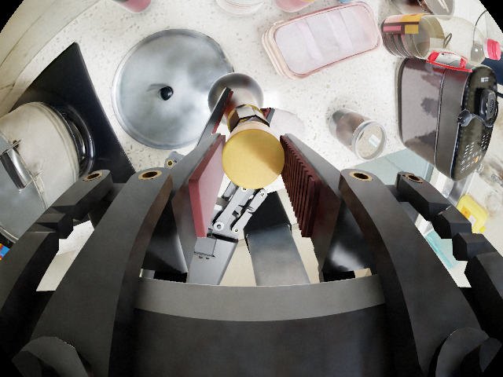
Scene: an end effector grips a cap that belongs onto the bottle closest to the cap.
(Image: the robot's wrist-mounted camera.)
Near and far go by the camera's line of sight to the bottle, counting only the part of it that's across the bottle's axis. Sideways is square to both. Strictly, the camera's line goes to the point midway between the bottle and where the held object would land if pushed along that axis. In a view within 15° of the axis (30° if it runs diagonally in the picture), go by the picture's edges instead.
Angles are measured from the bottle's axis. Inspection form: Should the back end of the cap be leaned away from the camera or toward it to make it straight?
The back end should be leaned 10° away from the camera.
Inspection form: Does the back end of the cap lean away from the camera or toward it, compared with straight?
The back end leans 10° toward the camera.
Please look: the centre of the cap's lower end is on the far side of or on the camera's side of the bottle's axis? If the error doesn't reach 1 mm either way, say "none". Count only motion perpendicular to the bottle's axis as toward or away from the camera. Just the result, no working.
far side
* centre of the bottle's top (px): [251, 134]
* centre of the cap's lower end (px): [252, 145]
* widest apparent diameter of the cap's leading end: 49 px
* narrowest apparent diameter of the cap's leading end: 47 px
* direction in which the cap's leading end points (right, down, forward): [0.00, -0.45, 0.89]
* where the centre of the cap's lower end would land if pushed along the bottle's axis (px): [251, 142]
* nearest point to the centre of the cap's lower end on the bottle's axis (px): [252, 136]
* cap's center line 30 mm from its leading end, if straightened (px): [260, 166]
